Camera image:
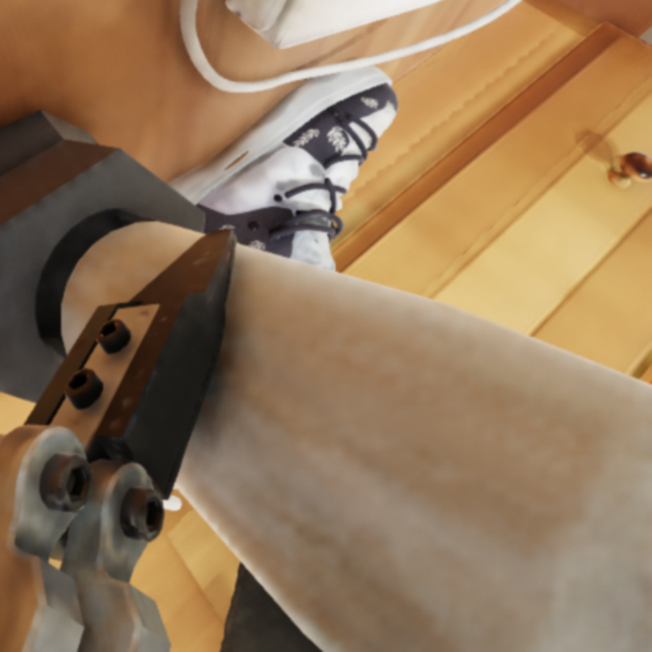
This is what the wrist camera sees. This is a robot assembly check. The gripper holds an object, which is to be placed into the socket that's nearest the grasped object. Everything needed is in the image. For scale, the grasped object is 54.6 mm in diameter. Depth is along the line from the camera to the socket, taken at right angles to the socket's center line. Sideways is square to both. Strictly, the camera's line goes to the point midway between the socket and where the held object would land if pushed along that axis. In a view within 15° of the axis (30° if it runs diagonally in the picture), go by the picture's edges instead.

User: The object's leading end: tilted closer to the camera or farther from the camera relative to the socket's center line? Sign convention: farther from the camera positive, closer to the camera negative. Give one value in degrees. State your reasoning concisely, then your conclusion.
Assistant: If it were straight, the object would be seen about 43° from end-on
It's seen about 33° from end-on
Its rear end leans 43 - 33 = 10° closer to the camera, so its leading end points farther from the camera
So: 10
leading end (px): (138, 305)
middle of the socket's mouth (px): (111, 289)
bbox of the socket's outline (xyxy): [34, 207, 175, 371]
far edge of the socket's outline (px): (163, 319)
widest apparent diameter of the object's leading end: 172 px
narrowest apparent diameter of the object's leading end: 142 px
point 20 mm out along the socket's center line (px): (147, 310)
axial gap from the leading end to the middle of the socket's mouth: 14.6 mm
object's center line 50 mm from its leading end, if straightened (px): (262, 375)
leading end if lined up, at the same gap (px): (136, 304)
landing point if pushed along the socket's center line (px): (113, 290)
